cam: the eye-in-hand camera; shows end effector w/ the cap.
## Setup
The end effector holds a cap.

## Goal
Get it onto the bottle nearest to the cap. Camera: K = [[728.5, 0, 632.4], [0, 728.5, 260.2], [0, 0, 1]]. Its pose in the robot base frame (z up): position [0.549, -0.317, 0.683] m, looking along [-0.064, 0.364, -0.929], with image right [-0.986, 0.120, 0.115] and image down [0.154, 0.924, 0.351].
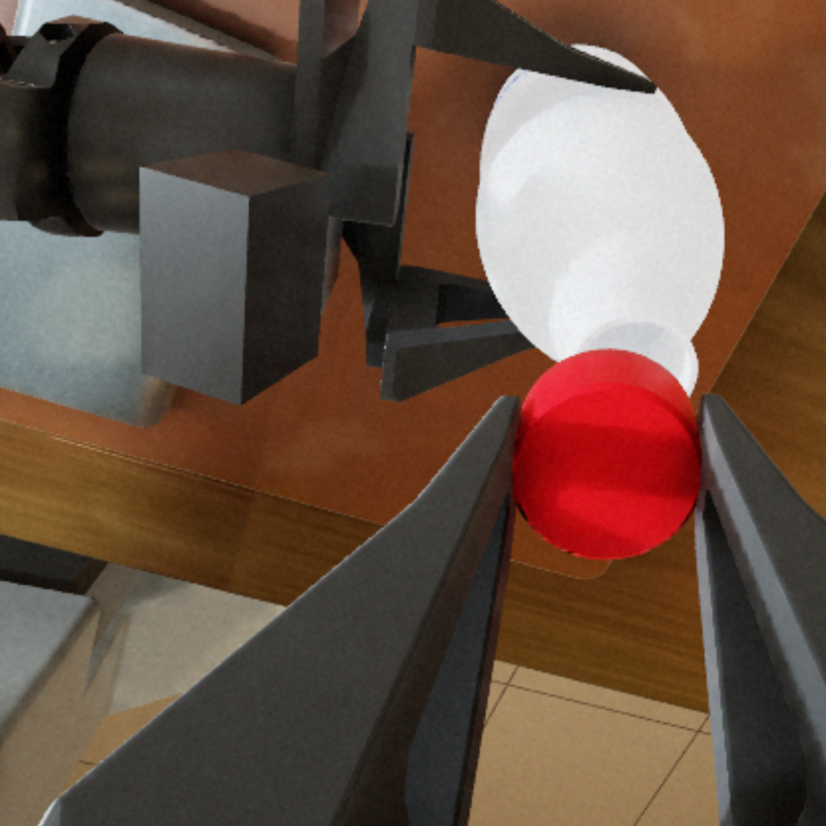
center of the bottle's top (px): [635, 373]
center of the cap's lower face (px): [607, 431]
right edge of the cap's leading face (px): [695, 416]
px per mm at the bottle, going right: 5.2
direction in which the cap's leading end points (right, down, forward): [-0.03, -0.23, 0.97]
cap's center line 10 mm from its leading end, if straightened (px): [612, 466]
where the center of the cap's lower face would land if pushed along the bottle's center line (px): [601, 390]

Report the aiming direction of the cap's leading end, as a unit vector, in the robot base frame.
[-0.07, 0.14, -0.99]

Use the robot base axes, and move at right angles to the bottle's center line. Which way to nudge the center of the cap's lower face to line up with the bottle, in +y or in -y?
-y

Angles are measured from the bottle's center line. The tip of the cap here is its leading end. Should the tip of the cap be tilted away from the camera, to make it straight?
No

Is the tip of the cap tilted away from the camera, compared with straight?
Yes

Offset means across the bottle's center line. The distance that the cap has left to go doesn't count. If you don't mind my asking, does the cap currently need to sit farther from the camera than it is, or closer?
closer

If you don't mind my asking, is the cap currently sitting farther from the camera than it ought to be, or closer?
farther

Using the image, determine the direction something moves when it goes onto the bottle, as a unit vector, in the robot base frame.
[0.00, 0.00, -1.00]

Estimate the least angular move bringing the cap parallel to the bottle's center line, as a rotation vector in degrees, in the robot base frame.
[-8, -4, 0]
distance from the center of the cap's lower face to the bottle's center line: 7 mm
